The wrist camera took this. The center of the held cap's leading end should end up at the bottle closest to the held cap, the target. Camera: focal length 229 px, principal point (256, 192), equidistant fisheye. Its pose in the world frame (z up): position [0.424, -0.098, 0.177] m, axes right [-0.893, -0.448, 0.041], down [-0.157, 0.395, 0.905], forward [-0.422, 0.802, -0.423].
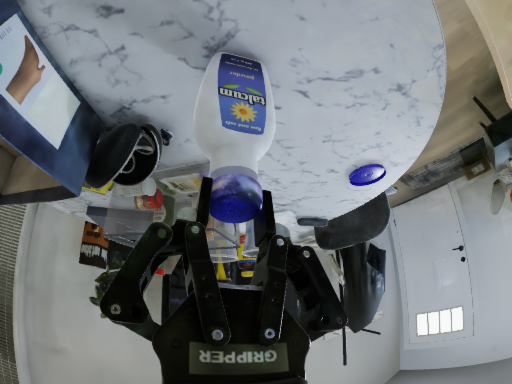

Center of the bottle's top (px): (233, 178)
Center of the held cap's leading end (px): (234, 191)
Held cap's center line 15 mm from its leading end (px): (234, 208)
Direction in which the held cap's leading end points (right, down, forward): [-0.04, -0.78, 0.62]
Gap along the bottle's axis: 11 mm
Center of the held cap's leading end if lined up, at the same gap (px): (233, 191)
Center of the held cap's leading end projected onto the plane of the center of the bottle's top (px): (234, 179)

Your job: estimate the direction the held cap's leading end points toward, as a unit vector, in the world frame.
[-0.10, 0.21, -0.97]

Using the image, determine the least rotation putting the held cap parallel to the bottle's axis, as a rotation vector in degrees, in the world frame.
[-12, -6, 0]

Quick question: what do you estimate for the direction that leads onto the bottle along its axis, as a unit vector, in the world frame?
[0.00, 0.00, -1.00]

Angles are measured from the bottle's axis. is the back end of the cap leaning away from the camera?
no

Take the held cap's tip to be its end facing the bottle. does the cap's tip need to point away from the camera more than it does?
no

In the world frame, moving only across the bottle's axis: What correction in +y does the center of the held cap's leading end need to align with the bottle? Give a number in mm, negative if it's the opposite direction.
0
